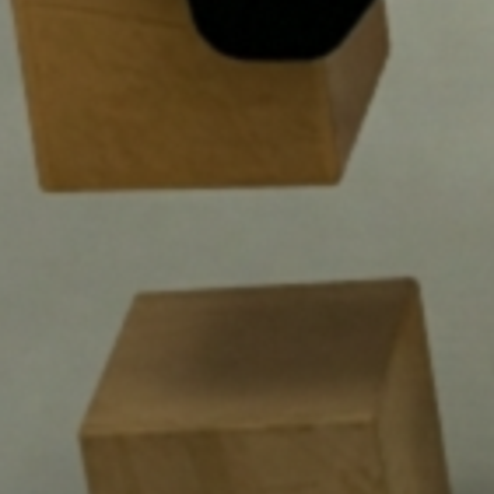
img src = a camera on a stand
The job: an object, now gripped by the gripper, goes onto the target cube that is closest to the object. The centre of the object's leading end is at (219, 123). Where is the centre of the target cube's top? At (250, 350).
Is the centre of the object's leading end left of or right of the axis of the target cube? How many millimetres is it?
Right, 0.6 mm
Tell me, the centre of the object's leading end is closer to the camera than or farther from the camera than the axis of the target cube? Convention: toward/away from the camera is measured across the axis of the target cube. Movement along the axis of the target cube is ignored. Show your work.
Bottom at (219, 123), target cube at (250, 350)
Gap along the axis ≈ 23.2 mm
Pushed straight on, it lands at (253, 334)
Its miss has a component of 15.3 px farther from the camera
Scale that way ≈ 4.47 px/mm
Offset = 15.3 / 4.47 = 3.4 mm
=> Farther
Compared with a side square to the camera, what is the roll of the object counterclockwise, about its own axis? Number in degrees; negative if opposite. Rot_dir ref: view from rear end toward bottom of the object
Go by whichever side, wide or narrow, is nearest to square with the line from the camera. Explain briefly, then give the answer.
Across its bottom, its midline runs from (71, 127) to (367, 119)
Square to the camera, that would run from (67, 144) to (369, 102)
So it's rolled about 15° clockwise
=> -15
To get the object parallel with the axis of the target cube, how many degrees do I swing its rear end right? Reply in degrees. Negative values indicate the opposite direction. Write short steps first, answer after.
Bottom at (219, 123)
10 mm back along its center line: (206, 31)
If it were straight, that would be at (203, 30)
The difference has a component of 2.6 px right
At about 10.32 px/mm, that's 2.6 / 10.32 = 0.3 mm
Its rear end leans asin(0.3 / 10) = 2° that way, so its bottom points left
=> -2
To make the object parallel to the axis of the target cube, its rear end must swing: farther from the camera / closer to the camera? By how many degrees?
Farther, 1 deg
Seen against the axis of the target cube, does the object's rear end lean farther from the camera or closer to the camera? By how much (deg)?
Closer, 1 deg
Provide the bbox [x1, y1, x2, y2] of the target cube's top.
[72, 272, 421, 431]
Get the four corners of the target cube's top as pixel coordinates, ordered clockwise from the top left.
(132, 288), (421, 272), (375, 415), (72, 431)
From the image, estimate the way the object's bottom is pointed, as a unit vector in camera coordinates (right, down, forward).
[0.10, 0.90, 0.42]
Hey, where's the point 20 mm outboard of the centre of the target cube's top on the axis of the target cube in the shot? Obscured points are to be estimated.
(220, 168)
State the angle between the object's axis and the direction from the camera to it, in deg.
64 deg
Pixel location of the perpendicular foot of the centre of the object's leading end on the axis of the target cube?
(215, 138)
